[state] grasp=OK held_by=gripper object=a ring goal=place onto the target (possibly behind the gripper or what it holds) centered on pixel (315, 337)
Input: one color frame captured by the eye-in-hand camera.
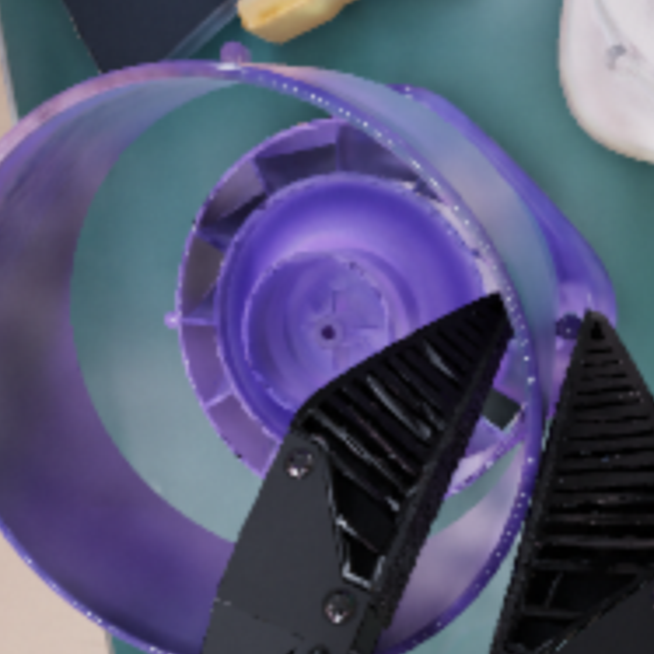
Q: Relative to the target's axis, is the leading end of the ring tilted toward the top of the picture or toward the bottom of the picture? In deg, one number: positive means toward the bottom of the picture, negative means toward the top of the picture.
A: -8
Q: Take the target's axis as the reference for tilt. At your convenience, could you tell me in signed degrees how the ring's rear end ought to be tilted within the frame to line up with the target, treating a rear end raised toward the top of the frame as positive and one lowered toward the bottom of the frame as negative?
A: +8°
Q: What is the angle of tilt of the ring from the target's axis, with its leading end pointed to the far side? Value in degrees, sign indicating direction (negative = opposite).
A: +7
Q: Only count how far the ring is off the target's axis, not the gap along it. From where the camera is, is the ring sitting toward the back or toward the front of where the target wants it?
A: front
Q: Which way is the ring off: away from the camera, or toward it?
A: toward
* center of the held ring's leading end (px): (289, 346)
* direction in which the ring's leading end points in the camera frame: [0.23, -0.31, 0.92]
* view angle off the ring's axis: 24°
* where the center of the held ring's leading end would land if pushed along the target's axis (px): (337, 330)
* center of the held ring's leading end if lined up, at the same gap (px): (265, 355)
